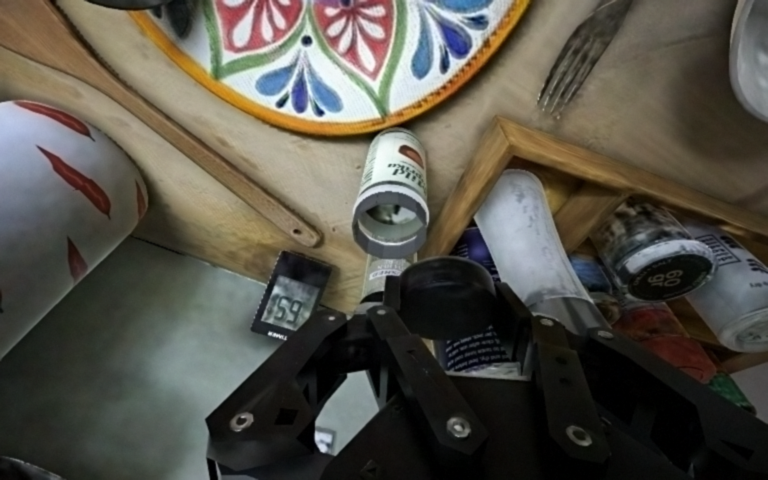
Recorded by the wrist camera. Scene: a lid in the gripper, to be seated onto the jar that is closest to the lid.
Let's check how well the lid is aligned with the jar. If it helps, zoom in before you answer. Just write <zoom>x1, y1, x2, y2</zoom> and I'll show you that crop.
<zoom>300, 150, 560, 410</zoom>
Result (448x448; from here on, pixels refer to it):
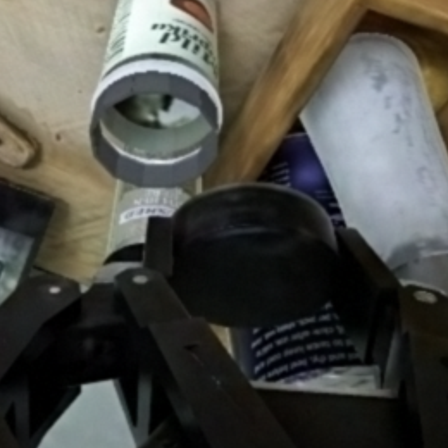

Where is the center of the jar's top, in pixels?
(153, 143)

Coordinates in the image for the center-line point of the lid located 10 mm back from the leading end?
(249, 266)

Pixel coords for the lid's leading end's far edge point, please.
(242, 288)

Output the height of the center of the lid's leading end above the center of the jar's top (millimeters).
33.4

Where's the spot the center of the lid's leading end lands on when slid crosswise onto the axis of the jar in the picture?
(147, 215)

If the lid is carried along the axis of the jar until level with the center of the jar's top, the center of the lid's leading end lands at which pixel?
(240, 167)

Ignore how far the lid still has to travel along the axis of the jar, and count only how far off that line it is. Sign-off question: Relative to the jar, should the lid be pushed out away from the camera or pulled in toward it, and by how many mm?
In toward the camera, 11.2 mm

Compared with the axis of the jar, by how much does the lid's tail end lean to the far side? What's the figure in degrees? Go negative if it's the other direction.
0
